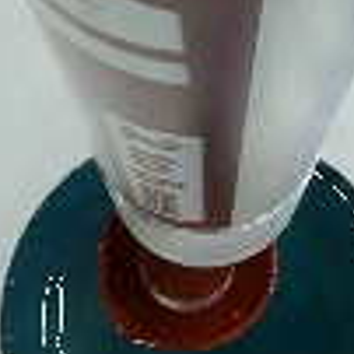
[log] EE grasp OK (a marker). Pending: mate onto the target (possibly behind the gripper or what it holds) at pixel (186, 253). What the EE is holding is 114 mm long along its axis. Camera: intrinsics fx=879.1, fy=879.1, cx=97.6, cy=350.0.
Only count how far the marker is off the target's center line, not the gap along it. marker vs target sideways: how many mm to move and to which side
2 mm, left
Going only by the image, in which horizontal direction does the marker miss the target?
Rightward
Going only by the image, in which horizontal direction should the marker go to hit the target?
Leftward
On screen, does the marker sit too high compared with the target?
Yes
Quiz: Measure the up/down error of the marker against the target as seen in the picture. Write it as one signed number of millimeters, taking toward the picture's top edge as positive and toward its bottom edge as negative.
+7 mm
